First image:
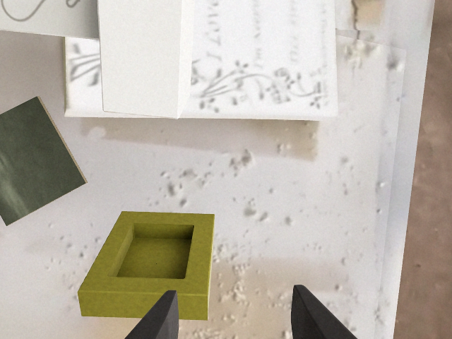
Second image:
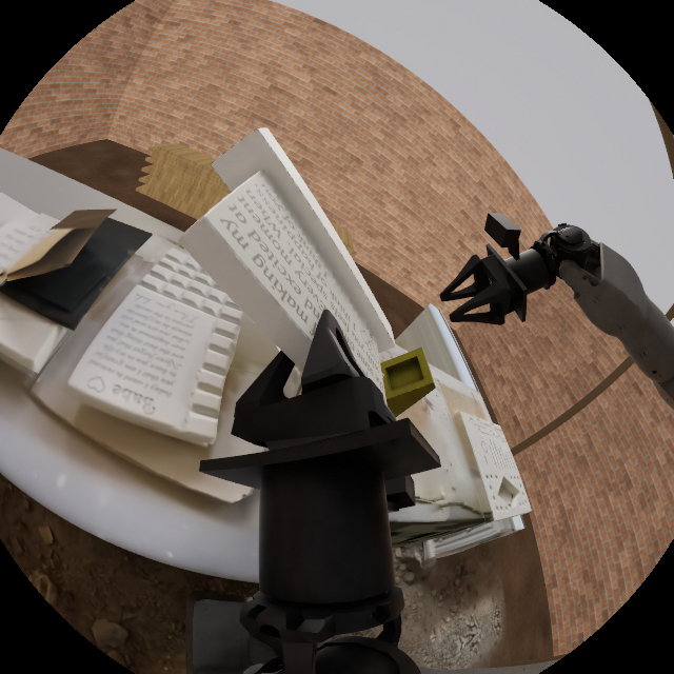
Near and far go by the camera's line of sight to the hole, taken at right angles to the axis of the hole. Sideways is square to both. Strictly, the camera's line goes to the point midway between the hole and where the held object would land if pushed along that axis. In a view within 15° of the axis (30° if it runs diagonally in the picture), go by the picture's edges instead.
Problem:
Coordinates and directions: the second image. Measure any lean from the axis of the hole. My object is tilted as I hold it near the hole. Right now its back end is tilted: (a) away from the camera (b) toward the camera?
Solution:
a
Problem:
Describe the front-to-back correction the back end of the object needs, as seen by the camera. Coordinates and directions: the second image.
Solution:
Leaning toward the camera
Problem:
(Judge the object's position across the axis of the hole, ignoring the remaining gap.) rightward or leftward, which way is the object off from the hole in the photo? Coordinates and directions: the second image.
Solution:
leftward
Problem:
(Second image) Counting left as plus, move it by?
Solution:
-7.3 mm
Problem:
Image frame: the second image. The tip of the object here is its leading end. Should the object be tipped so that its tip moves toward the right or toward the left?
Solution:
Its tip should move toward the right.
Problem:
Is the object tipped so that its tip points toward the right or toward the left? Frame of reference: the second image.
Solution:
Its tip points toward the left.
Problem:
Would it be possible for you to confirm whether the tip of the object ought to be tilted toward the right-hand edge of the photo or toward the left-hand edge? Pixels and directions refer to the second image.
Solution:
It ought to be tilted toward the right-hand edge.
